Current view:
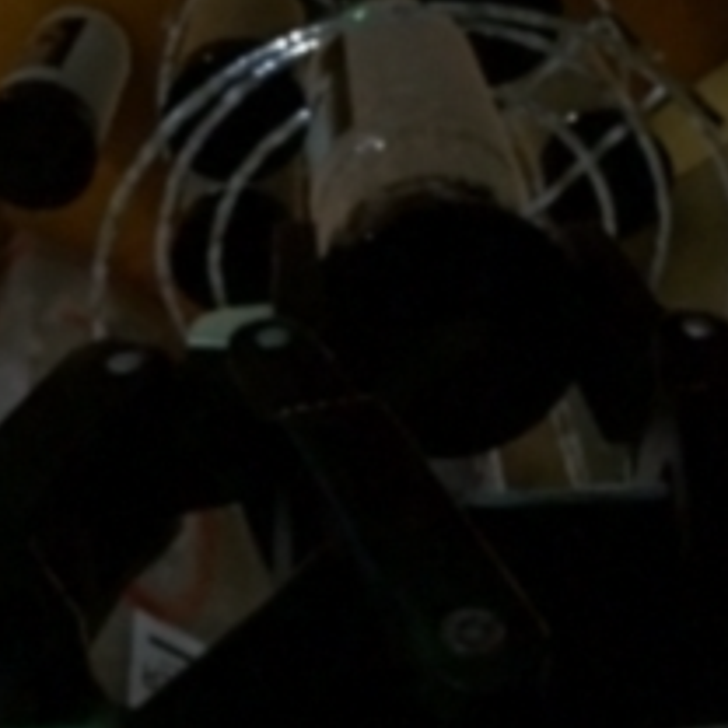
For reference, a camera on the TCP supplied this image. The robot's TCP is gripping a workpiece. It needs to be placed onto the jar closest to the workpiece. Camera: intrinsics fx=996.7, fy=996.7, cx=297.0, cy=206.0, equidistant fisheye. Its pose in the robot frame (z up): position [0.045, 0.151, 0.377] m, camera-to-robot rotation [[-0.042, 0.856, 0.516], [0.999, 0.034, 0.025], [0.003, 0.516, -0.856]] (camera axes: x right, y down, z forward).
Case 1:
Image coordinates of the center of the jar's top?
(423, 226)
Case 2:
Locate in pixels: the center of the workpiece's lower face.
(441, 309)
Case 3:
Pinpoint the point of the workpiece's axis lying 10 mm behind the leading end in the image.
(450, 333)
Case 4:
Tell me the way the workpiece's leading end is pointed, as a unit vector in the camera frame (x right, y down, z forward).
[0.00, -0.29, 0.96]
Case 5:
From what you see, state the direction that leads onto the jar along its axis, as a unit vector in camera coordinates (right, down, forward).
[0.00, -0.52, 0.86]
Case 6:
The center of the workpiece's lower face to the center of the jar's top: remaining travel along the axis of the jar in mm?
25.9 mm
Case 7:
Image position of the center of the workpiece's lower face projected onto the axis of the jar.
(439, 308)
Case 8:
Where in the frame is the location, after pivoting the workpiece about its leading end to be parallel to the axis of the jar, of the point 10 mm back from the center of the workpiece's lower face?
(449, 346)
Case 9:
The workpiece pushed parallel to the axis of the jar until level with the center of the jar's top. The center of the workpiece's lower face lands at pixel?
(425, 228)
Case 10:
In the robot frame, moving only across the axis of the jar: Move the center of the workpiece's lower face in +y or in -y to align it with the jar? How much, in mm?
0.4 mm -y
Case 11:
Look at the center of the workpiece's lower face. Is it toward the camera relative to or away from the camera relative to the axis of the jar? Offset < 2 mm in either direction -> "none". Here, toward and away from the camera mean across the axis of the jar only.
none
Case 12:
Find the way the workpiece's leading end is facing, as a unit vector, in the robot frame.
[0.25, 0.01, -0.97]
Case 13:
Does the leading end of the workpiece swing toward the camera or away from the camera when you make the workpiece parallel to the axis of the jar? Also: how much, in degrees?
14 deg toward
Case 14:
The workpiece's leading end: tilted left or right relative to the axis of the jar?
Left
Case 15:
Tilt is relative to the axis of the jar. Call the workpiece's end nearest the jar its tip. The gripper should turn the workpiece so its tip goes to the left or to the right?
So the tip goes to the right.
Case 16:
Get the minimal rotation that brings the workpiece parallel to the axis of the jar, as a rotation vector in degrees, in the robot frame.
[-1, 14, 0]
